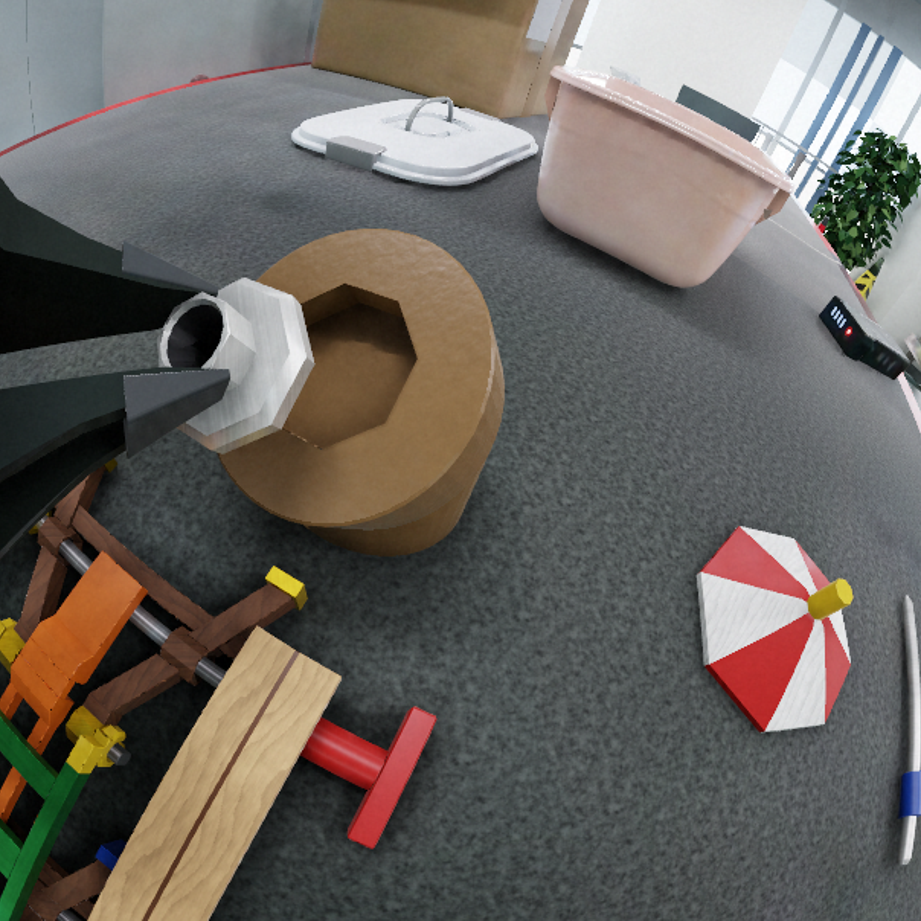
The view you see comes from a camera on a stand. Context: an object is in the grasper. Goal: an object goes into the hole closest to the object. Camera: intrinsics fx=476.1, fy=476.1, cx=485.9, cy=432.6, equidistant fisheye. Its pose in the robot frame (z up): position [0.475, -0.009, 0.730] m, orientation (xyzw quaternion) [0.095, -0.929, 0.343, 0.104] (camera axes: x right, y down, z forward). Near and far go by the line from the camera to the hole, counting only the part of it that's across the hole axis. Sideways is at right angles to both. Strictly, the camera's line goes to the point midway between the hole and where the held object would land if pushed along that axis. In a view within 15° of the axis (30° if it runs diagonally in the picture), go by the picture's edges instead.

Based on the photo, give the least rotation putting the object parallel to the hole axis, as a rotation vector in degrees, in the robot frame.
[0, 4, -2]
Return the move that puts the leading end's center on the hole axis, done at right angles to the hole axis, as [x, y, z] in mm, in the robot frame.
[-17.5, -7.4, 10.5]
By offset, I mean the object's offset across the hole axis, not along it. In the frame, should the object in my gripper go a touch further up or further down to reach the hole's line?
up
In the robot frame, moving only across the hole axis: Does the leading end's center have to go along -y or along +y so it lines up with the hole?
-y
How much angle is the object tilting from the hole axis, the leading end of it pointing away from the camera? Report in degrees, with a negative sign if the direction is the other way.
4
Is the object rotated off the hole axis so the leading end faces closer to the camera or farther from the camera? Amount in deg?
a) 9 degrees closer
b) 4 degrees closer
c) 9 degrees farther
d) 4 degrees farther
d
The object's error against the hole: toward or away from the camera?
Away
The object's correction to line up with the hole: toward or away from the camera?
Toward
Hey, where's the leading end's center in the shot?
(236, 366)
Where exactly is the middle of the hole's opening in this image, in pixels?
(332, 361)
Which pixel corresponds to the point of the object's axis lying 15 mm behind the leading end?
(208, 347)
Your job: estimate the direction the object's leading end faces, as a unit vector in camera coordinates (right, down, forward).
[0.04, 0.20, 0.98]
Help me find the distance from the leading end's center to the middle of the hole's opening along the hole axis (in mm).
20.6
